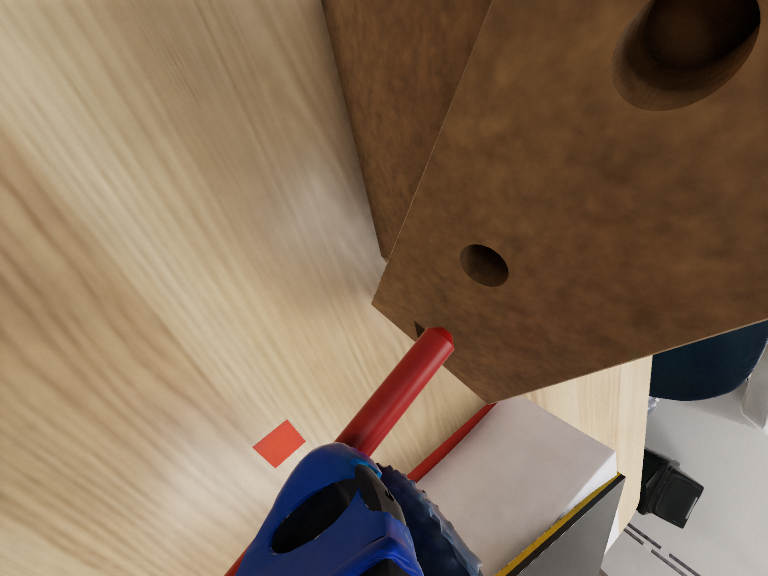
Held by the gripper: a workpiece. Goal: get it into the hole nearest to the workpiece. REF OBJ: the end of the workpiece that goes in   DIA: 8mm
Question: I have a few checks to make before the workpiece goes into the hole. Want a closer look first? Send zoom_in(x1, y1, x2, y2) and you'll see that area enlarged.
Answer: zoom_in(270, 170, 550, 450)
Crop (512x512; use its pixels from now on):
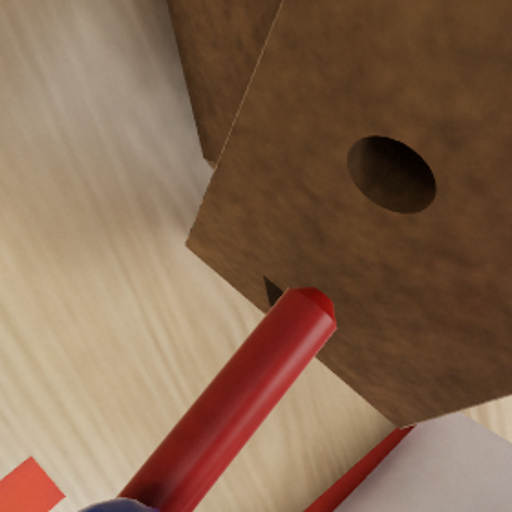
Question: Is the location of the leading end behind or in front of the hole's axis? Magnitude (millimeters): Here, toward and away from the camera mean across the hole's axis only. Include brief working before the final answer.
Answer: Leading end at (321, 295), hole at (389, 176)
Gap along the axis ≈ 17.9 mm
Pushed straight in, it lands at (388, 210)
Its miss has a component of 28.3 px away from the viewer
Scale that way ≈ 4.71 px/mm
Offset = 28.3 / 4.71 = 6.0 mm
Final answer: Behind, 6.0 mm
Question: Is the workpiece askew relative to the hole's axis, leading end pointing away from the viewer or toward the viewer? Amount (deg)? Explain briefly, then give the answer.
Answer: If it were straight, the workpiece would be seen about 61° from end-on
It's seen about 77° from end-on
Its rear end leans 77 - 61 = 16° away from the viewer, so its leading end points toward the viewer
Final answer: Toward, 16°
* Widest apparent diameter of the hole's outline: 98 px
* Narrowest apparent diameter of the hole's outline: 66 px
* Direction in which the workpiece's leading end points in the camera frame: [0.65, -0.73, 0.21]
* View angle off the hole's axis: 48°
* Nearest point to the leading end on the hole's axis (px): (318, 263)
